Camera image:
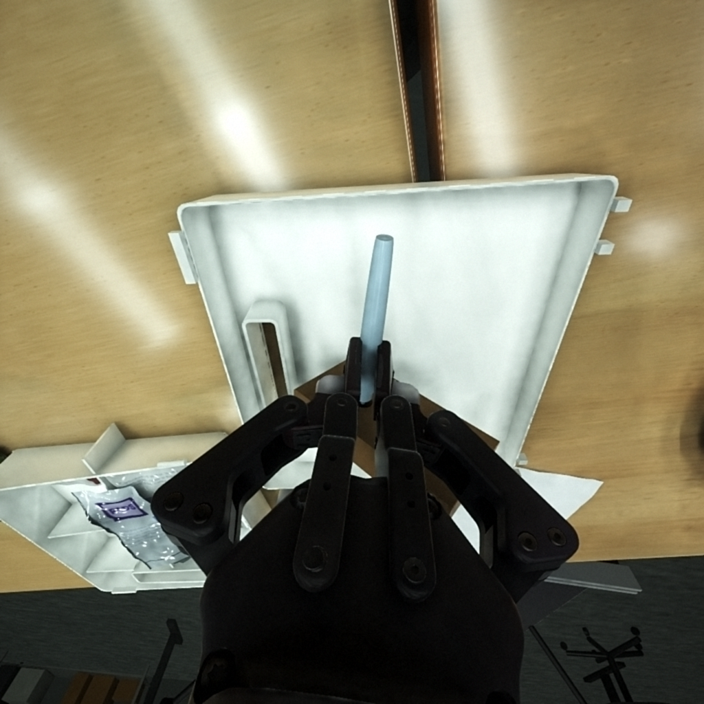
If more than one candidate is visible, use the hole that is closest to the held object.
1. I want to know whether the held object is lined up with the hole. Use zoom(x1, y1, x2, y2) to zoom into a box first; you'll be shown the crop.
zoom(310, 330, 410, 430)
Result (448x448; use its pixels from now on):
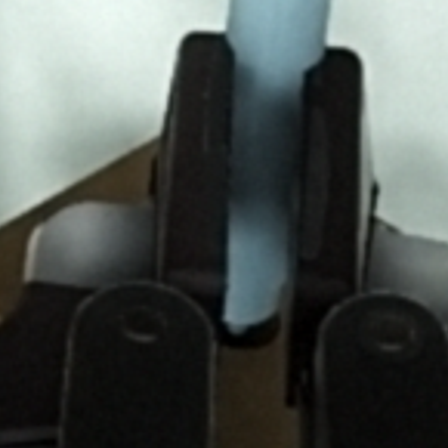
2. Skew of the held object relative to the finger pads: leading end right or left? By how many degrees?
1° left
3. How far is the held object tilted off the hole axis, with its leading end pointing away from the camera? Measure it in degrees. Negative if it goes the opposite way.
6
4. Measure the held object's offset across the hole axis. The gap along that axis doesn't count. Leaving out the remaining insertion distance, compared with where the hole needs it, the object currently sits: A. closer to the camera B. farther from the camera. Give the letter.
A
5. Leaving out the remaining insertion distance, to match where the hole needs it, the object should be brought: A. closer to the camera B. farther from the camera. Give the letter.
B
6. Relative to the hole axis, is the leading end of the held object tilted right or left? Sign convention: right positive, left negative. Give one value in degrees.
0
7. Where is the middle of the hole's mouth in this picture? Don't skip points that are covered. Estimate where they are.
(240, 320)
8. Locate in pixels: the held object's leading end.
(236, 329)
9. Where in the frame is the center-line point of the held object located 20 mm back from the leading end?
(251, 221)
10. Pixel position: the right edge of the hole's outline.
(282, 327)
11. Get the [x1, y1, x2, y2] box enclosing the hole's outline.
[199, 292, 281, 350]
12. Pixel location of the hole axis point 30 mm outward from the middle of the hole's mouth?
(267, 136)
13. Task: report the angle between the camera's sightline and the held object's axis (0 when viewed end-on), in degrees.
41
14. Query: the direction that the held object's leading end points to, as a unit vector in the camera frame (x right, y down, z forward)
[-0.07, 0.76, 0.65]
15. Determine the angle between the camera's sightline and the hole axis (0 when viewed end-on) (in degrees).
47
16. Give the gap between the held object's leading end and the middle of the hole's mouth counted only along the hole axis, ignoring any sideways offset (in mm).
0.3
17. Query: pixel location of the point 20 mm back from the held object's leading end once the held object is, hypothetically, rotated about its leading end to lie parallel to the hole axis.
(254, 210)
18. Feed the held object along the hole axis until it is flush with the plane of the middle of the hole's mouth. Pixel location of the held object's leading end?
(236, 331)
